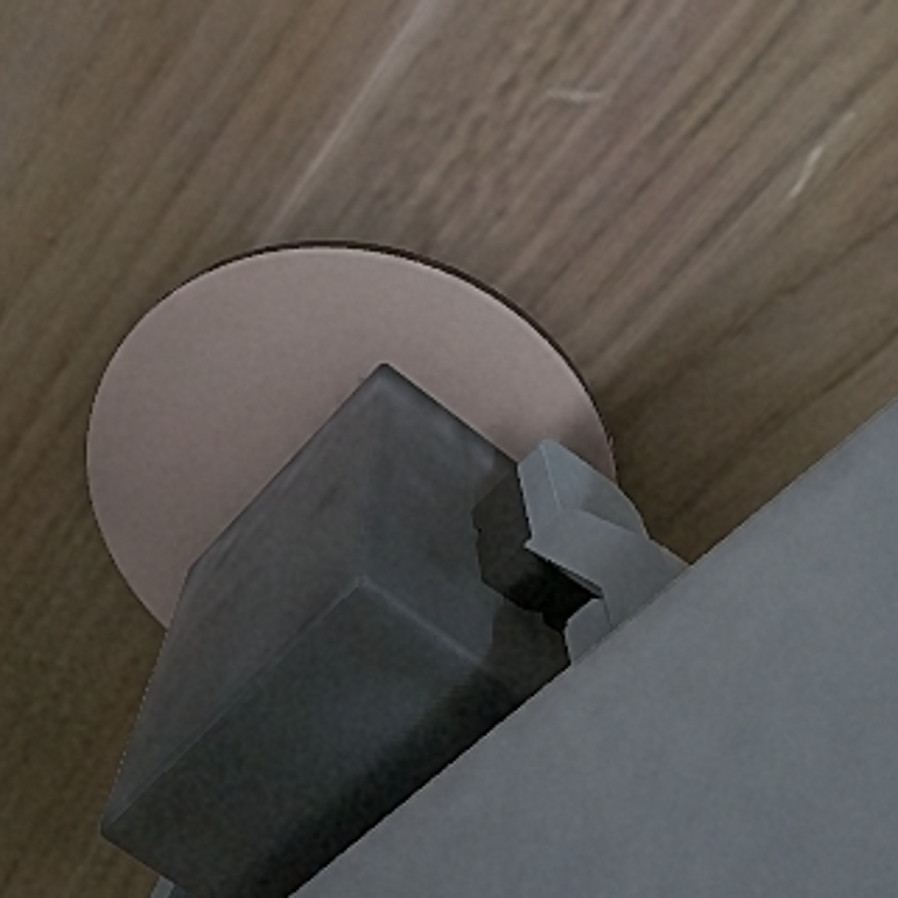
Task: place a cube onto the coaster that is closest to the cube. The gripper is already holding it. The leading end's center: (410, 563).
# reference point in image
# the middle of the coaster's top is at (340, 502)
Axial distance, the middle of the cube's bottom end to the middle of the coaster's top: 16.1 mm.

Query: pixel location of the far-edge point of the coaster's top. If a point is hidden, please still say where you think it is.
(294, 705)
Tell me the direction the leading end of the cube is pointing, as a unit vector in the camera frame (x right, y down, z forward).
[0.10, -0.36, 0.93]
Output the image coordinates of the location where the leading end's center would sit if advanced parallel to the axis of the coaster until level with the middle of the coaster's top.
(420, 508)
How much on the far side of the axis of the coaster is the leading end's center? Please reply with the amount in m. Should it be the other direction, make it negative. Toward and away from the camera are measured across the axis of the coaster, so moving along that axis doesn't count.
-0.0032
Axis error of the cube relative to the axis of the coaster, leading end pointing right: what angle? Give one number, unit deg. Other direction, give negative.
-5
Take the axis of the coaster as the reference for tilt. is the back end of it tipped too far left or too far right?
right
